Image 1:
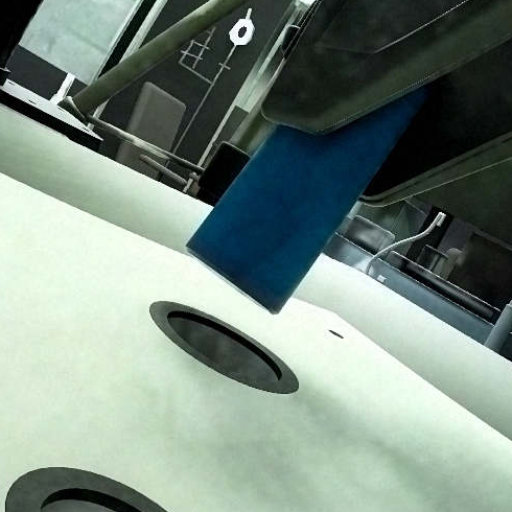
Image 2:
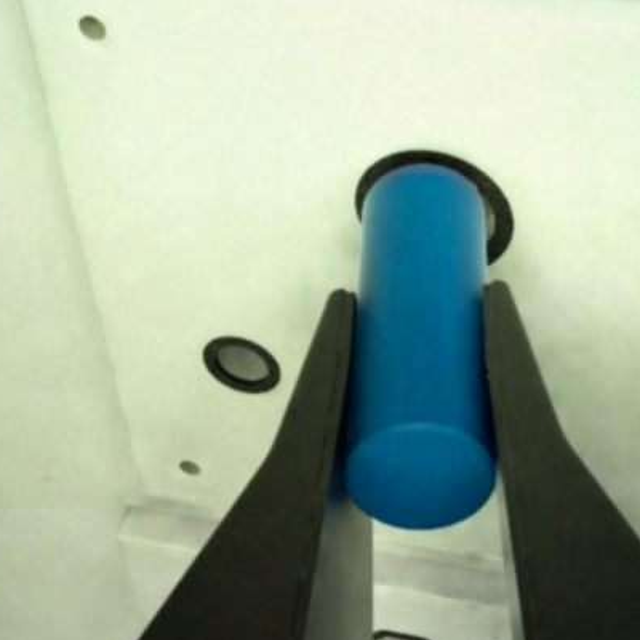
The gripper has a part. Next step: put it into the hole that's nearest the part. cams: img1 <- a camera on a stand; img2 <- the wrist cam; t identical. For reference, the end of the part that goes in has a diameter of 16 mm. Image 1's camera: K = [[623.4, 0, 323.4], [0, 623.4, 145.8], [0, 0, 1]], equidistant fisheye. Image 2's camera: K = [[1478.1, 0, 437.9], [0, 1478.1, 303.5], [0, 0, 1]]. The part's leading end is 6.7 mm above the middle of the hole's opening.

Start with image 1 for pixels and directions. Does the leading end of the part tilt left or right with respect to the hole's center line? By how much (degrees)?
7° left
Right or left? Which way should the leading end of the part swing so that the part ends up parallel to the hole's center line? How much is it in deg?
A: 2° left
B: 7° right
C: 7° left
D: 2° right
B
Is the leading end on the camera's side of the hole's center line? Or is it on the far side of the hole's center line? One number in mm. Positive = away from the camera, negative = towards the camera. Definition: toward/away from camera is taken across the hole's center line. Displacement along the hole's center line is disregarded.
5
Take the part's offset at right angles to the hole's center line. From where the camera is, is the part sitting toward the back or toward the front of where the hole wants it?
back
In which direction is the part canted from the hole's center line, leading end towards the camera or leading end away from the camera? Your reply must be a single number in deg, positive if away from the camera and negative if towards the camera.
-13
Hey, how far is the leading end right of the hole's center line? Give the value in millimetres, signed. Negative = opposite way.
-4
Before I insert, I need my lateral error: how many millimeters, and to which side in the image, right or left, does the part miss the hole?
4 mm, left
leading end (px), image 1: (229, 283)
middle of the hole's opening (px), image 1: (225, 345)
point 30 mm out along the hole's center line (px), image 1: (336, 147)
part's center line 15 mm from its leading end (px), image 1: (291, 198)
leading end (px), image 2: (423, 212)
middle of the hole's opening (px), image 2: (433, 215)
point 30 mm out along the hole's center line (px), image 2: (377, 371)
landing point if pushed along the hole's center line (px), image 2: (435, 180)
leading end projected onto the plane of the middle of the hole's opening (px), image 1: (206, 323)
